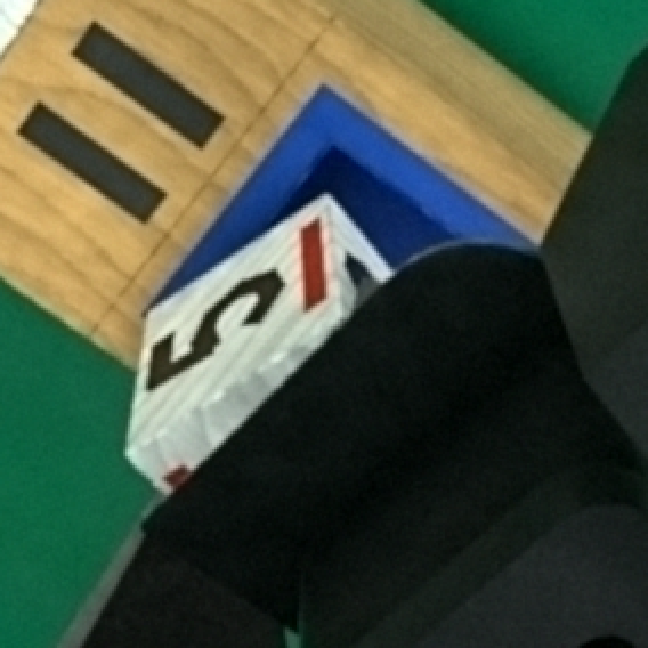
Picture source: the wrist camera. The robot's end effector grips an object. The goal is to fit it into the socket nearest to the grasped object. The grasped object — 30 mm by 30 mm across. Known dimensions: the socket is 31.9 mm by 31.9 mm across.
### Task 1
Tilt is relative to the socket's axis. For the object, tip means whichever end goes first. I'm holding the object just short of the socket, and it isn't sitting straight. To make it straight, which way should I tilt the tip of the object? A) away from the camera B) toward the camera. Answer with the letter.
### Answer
A
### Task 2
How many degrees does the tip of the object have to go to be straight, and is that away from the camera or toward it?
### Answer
4°, away from the camera
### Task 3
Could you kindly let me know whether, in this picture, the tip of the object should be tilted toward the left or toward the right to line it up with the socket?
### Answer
The tip should be tilted toward the right.
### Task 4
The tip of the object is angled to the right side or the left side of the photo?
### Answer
It is angled to the left side.
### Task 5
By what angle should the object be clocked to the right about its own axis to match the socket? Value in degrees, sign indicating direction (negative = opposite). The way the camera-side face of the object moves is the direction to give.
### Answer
-18
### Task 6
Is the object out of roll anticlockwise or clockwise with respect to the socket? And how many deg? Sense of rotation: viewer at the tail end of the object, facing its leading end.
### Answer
18 deg clockwise
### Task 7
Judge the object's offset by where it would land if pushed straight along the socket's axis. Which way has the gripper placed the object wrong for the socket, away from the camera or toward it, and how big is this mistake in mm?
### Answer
Away from the camera, 4.0 mm.
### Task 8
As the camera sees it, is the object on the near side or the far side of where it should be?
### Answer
the far side
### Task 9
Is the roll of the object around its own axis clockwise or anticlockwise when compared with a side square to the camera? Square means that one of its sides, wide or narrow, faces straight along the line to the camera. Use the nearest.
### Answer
Anticlockwise
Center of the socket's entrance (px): [355, 296]
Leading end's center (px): [302, 329]
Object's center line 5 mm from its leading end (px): [303, 349]
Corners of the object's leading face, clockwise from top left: [146, 312], [327, 191], [453, 345], [280, 452]
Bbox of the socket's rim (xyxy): [196, 141, 518, 438]
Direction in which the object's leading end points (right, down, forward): [-0.07, -0.44, 0.90]
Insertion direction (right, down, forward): [0.08, -0.33, 0.94]
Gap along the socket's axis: 5.7 mm
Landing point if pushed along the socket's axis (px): [307, 310]
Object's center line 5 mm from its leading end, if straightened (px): [298, 346]
